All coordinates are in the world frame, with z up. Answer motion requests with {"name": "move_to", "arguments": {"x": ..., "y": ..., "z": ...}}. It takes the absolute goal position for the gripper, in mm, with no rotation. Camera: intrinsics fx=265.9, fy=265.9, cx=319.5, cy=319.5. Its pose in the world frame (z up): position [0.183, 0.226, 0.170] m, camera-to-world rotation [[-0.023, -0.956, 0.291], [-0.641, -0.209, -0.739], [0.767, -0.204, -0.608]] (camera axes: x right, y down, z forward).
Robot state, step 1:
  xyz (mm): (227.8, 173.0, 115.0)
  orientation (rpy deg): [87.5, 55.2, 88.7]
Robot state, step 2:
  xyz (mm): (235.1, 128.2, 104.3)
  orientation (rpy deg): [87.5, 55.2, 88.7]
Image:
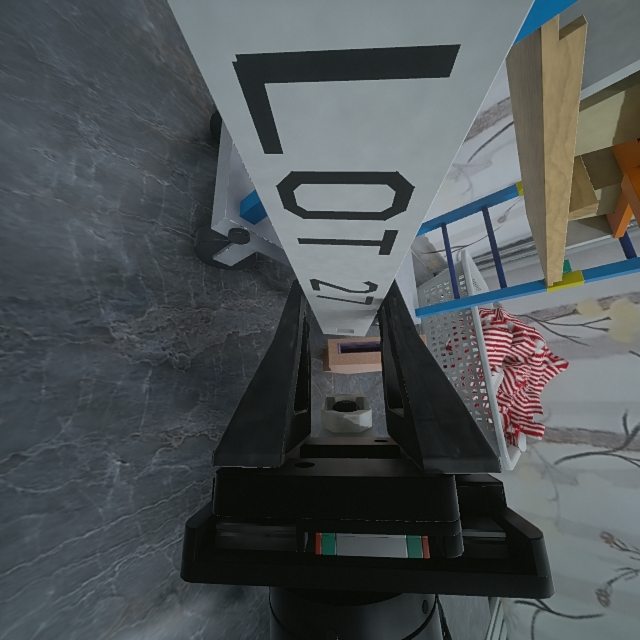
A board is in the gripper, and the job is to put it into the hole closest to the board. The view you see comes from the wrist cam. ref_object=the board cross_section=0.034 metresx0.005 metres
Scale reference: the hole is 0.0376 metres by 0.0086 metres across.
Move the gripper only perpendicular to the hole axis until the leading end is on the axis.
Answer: {"name": "move_to", "arguments": {"x": 223.9, "y": 120.5, "z": 115.9}}
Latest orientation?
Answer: [87.5, 55.2, 88.7]
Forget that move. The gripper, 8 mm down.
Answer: {"name": "move_to", "arguments": {"x": 235.1, "y": 128.2, "z": 96.3}}
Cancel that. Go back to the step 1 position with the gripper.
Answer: {"name": "move_to", "arguments": {"x": 227.8, "y": 173.0, "z": 115.0}}
